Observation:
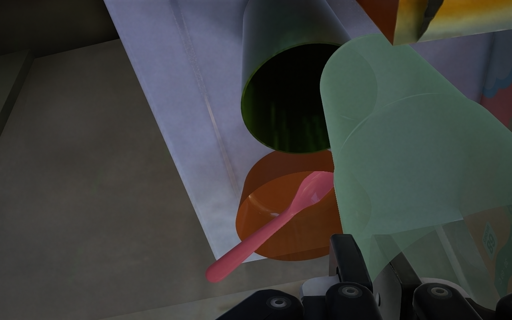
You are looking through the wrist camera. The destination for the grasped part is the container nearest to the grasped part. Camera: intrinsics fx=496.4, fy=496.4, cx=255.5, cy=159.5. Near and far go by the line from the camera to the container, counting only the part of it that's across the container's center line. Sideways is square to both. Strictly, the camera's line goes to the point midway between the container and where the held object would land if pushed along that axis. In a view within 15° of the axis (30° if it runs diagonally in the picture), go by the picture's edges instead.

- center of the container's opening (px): [309, 102]
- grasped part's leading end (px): [368, 79]
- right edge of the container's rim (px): [374, 78]
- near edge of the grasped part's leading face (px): [354, 36]
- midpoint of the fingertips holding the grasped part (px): [360, 261]
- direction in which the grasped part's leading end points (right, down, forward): [-0.07, -0.59, 0.81]
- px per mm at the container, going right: 1.8
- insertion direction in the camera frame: [-0.09, -0.68, 0.73]
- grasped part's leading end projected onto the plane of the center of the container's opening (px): [366, 74]
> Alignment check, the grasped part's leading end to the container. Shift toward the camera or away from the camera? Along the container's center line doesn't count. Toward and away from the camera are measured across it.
away
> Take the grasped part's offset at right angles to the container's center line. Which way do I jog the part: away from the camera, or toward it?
away
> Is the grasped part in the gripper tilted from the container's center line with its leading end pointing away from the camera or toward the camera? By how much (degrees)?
away, 6.9°
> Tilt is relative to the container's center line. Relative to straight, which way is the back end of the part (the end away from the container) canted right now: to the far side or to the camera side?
Camera side
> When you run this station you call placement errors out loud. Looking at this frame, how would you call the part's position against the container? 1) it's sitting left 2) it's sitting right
2
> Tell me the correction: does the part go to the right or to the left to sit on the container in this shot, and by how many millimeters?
To the left, 34.3 millimeters
